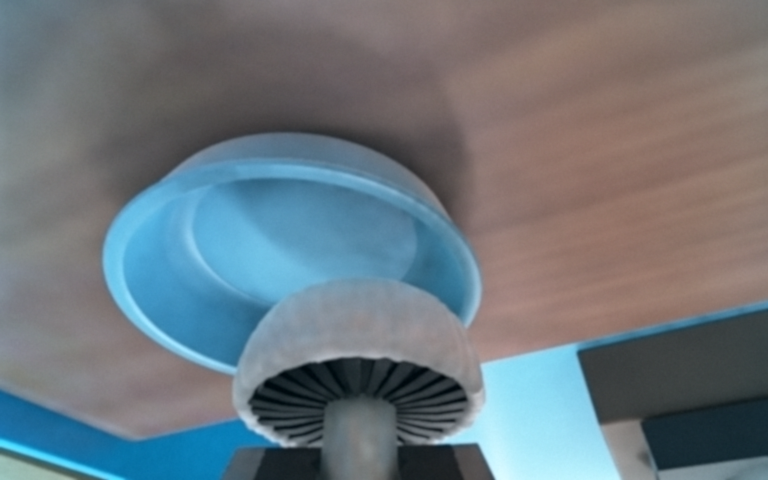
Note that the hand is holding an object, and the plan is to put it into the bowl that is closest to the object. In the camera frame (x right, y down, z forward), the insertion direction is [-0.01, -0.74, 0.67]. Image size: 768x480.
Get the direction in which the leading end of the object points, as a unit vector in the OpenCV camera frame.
[-0.02, -0.73, 0.68]
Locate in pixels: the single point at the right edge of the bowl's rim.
[461, 316]
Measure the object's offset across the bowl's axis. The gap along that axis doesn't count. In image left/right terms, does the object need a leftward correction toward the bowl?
Yes
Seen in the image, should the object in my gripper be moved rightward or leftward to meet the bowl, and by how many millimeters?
Leftward, 12.9 mm
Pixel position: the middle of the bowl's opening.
[299, 306]
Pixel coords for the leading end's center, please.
[361, 325]
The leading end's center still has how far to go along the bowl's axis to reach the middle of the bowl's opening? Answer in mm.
1.2 mm
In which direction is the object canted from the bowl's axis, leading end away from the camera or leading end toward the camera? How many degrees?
1° away
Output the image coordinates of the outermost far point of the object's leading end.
[354, 367]
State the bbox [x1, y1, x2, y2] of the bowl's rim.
[121, 179, 465, 380]
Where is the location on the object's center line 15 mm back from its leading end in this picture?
[360, 393]
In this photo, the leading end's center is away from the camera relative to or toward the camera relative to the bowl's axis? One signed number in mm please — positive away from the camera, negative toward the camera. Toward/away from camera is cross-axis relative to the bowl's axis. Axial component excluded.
3.8
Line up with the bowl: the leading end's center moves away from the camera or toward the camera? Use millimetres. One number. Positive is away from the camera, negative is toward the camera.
-3.8
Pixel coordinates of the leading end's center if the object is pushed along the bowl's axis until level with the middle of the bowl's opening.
[361, 320]
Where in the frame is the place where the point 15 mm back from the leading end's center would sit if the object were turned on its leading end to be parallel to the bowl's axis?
[360, 394]
